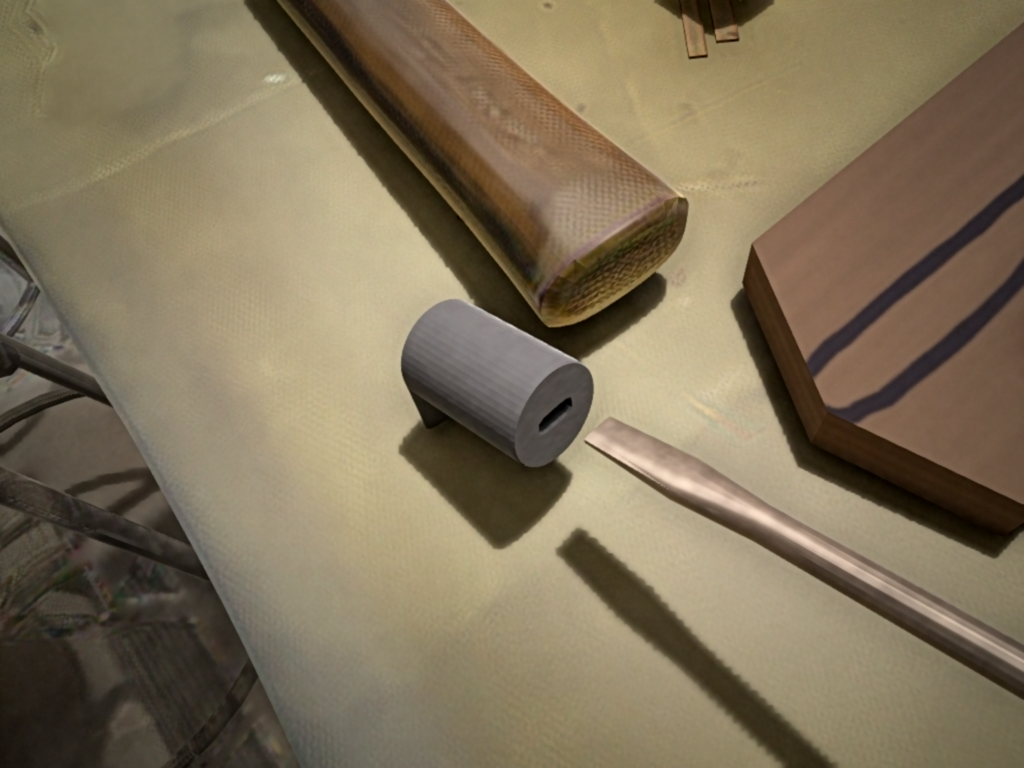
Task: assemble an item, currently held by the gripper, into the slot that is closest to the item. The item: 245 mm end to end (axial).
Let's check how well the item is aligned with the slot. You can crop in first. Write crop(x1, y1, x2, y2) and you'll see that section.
crop(490, 200, 770, 480)
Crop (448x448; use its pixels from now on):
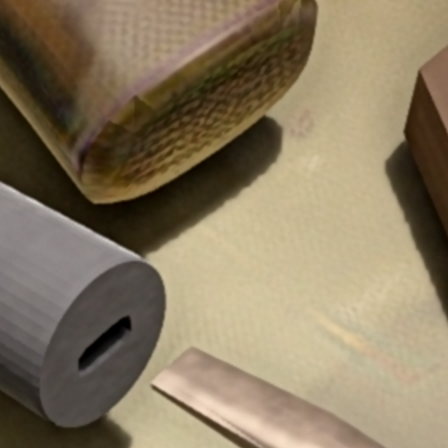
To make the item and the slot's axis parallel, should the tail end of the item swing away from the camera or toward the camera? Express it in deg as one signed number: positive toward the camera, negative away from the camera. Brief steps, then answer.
If it were straight, the item would be seen about 61° from end-on
It's seen about 60° from end-on
Its tail end leans 61 - 60 = 1° toward the camera, so its leading end points away from the camera
Final answer: -1
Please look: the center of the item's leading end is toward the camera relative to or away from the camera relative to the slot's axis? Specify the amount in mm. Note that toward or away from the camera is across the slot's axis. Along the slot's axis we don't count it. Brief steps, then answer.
Leading end at (172, 367), slot at (105, 345)
Gap along the axis ≈ 9.4 mm
Pushed straight in, it lands at (107, 329)
Its miss has a component of 5.8 px toward the camera
Scale that way ≈ 4.76 px/mm
Offset = 5.8 / 4.76 = 1.2 mm
Final answer: toward, 1.2 mm
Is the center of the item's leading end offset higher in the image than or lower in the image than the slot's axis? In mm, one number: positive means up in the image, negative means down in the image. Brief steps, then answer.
Leading end at (172, 367), slot at (105, 345)
Gap along the axis ≈ 9.4 mm
Pushed straight in, it lands at (107, 329)
Its miss has a component of 14.9 px up in the image
Scale that way ≈ 8.99 px/mm
Offset = 14.9 / 8.99 = 1.7 mm
Final answer: 1.7
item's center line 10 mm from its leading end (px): (246, 409)
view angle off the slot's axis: 58°
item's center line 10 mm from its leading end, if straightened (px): (246, 411)
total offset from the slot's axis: 2.1 mm
